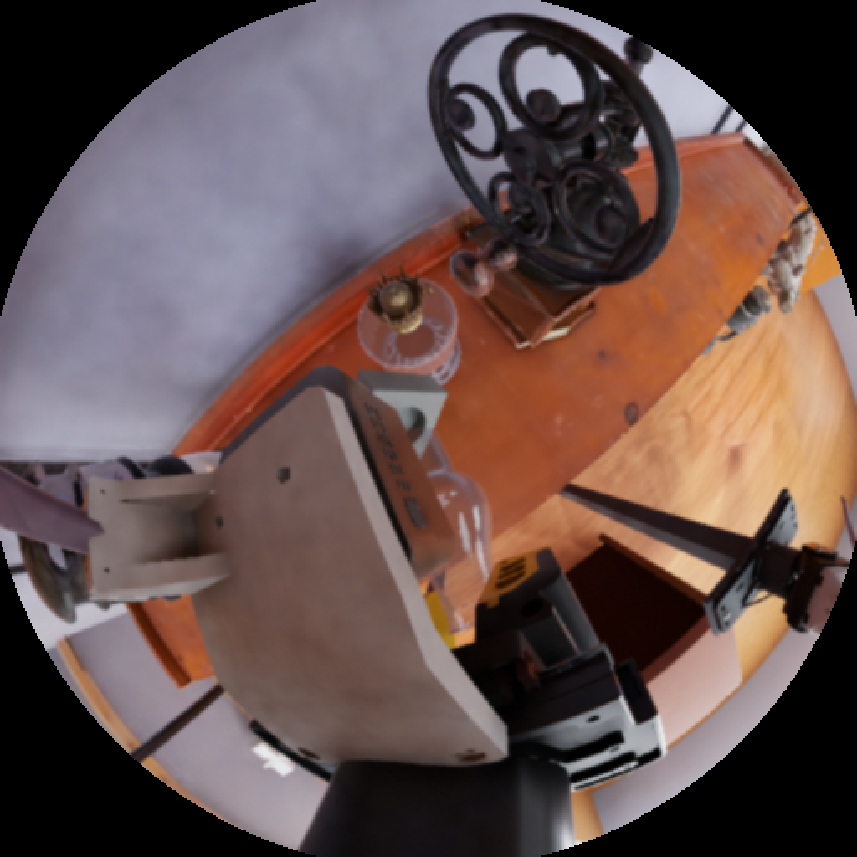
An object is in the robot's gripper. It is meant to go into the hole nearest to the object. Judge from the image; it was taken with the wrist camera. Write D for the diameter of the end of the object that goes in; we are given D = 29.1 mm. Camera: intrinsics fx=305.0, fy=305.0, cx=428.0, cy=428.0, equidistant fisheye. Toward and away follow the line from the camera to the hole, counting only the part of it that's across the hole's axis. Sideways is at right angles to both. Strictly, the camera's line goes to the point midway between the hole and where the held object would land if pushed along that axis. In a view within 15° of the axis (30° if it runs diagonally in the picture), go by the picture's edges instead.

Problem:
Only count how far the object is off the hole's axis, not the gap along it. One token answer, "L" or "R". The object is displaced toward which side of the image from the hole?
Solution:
R
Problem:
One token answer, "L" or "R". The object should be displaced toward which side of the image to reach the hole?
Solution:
L
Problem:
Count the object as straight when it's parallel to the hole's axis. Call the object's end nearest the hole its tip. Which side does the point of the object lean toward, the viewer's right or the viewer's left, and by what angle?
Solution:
The viewer's right, 15°
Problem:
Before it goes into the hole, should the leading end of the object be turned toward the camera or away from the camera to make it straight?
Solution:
away
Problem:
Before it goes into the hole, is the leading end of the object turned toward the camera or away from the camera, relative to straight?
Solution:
toward
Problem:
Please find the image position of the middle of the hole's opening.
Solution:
(402, 430)
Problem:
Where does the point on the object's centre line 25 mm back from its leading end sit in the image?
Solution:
(428, 477)
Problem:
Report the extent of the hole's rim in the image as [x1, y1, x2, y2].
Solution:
[377, 407, 425, 451]
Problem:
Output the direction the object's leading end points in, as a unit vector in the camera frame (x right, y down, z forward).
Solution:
[-0.30, -0.76, 0.58]
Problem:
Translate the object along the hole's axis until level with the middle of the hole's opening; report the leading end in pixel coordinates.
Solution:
(405, 428)
